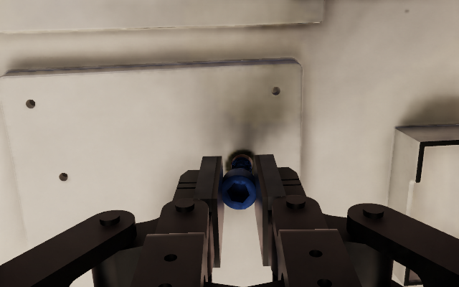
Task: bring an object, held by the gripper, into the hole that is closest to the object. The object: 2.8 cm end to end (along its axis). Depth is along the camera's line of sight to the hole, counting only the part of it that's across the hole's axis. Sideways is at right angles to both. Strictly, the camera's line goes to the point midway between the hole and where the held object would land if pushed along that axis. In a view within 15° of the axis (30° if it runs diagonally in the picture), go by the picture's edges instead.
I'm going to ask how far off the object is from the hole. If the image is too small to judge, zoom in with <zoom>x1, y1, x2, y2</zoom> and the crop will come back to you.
<zoom>210, 130, 310, 230</zoom>
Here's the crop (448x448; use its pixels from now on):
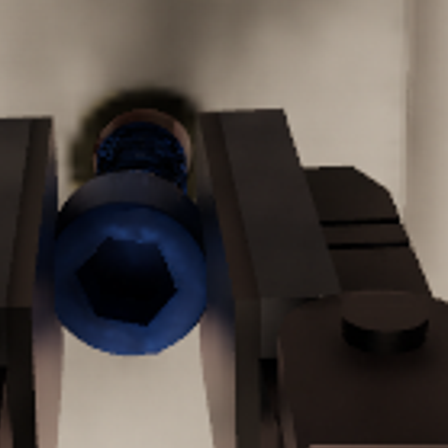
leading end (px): (141, 161)
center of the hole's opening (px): (143, 158)
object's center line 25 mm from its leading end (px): (129, 265)
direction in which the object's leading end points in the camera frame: [0.06, -0.27, 0.96]
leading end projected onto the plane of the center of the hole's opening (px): (140, 157)
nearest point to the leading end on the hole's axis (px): (145, 162)
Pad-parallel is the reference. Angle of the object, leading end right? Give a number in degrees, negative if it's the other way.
3
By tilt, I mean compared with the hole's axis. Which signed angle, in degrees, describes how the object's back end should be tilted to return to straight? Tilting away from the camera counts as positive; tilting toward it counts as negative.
+6°
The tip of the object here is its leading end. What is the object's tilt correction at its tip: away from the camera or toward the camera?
The tip needs 6° toward the camera.
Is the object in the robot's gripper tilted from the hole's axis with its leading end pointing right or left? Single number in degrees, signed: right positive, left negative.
9
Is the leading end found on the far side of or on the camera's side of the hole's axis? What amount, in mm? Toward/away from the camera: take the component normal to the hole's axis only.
camera's side, 0.2 mm
